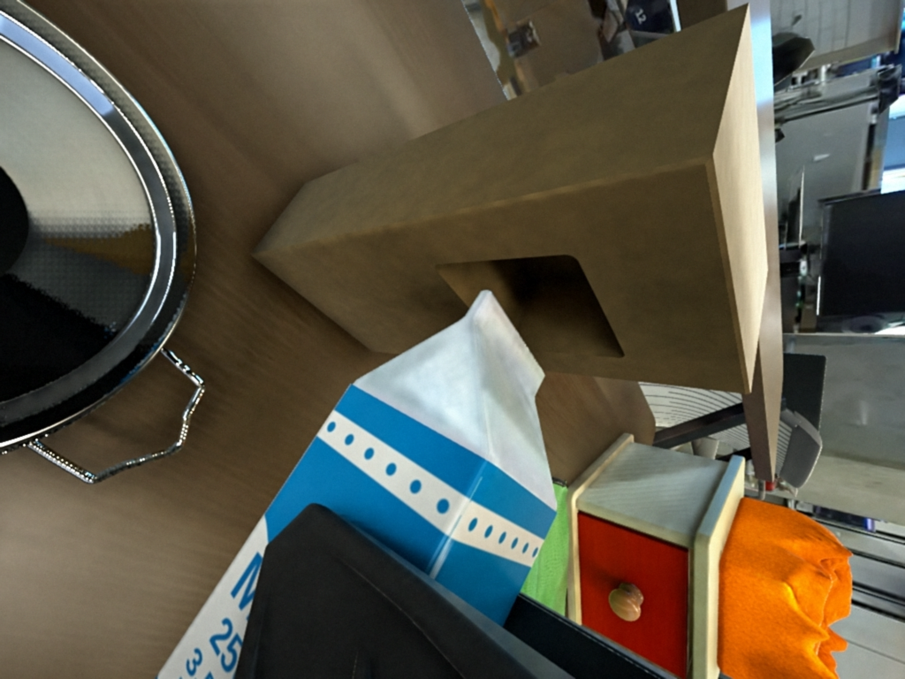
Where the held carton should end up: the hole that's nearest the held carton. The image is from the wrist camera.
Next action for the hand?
Swing the held carton's back end 6.9° right and 6.5° closer to the camera, pivoting on its leading end. Turn it 6.6° counterclockwise, as seen from its back end. Shift the held carton 4 mm farther from the camera. Then slide it straight in.
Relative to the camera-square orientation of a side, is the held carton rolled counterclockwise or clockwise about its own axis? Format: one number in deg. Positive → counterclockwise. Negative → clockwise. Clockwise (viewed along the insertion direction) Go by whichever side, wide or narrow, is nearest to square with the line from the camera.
33.4
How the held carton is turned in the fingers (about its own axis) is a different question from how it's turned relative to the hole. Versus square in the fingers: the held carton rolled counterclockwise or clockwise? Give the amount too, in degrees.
7.3° clockwise
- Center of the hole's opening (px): (529, 311)
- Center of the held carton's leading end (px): (518, 335)
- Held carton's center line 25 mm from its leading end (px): (467, 427)
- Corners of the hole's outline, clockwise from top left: (431, 265), (573, 251), (627, 358), (503, 348)
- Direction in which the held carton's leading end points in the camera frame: [0.50, -0.83, 0.25]
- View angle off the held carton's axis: 70.3°
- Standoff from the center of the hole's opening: 9 mm
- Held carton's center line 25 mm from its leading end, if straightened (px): (479, 431)
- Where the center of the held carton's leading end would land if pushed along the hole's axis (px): (531, 304)
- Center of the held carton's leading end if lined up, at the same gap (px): (516, 342)
